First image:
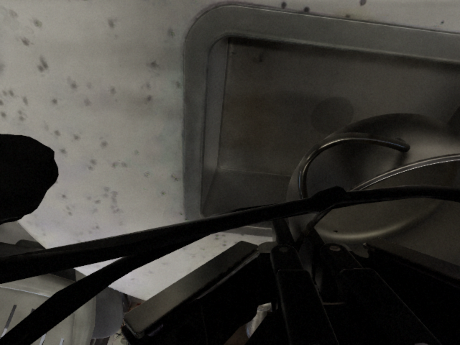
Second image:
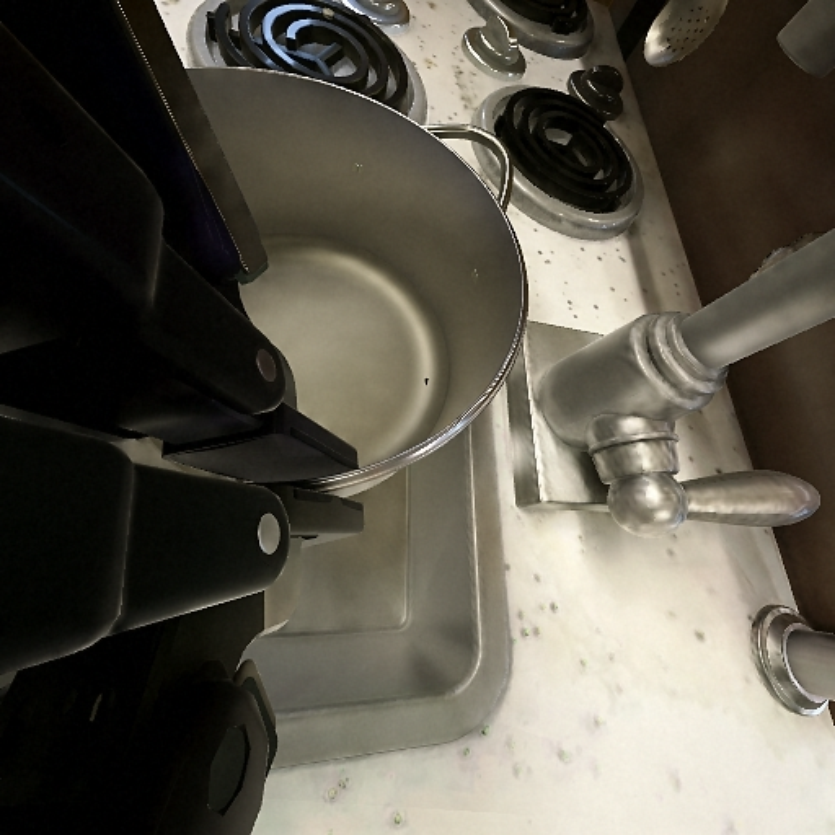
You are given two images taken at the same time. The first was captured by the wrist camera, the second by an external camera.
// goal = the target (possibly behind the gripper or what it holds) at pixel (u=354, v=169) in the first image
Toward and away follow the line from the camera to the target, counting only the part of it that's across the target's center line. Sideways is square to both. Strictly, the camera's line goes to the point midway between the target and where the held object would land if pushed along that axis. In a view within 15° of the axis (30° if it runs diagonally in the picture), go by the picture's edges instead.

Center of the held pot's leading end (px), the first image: [366, 184]
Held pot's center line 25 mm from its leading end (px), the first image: [382, 208]
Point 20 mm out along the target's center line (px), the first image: [363, 188]
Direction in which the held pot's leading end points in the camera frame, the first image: [0.00, -0.59, 0.81]
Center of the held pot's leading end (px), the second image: [303, 358]
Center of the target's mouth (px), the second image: [290, 384]
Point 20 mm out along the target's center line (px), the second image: [288, 362]
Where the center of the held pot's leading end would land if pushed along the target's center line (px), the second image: [303, 369]
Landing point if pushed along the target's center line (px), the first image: [361, 175]
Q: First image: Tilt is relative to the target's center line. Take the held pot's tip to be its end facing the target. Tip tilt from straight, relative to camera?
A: 1.8° away from the camera.
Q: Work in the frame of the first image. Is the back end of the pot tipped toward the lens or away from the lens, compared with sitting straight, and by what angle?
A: Toward the lens, 1.8°
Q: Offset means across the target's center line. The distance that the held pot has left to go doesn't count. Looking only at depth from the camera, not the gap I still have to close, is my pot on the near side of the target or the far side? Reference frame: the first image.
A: It's on the far side.
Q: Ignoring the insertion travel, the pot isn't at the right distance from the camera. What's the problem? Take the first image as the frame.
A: It's too far from the camera.
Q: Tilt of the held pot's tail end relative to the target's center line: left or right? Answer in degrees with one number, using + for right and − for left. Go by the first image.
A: 4.1
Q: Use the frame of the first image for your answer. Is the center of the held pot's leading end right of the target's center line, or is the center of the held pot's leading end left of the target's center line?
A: Right
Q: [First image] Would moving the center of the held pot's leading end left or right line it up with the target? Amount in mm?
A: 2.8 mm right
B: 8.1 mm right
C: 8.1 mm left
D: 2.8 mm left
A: D
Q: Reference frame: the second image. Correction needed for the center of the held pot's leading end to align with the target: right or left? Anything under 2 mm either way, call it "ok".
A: Left
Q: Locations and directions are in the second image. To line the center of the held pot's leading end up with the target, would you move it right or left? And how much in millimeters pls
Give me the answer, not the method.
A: 5.4 mm left
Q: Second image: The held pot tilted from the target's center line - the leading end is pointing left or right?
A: Right
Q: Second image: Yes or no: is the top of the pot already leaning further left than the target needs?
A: yes
